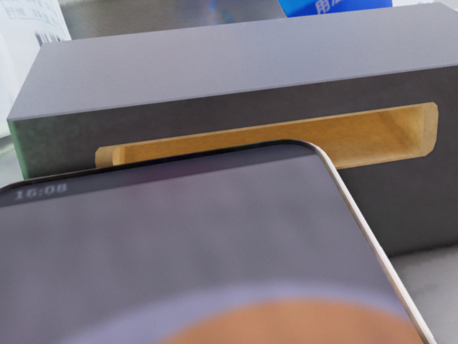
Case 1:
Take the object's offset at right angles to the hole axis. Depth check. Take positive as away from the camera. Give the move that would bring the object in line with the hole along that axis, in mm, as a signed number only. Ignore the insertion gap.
+6.7
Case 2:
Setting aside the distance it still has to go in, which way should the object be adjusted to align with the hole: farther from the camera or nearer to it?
Farther
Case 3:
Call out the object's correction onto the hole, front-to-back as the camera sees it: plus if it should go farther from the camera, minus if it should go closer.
+6.7 mm
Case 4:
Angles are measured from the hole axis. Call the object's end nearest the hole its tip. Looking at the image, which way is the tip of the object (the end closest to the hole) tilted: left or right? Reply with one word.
left
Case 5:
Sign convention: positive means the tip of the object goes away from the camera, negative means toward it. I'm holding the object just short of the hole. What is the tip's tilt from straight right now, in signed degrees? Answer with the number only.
-5
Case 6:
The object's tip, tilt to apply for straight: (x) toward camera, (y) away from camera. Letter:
y
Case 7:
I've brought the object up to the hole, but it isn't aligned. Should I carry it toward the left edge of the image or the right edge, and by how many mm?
The right edge, 29.0 mm
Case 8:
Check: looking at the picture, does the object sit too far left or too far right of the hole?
Too far left
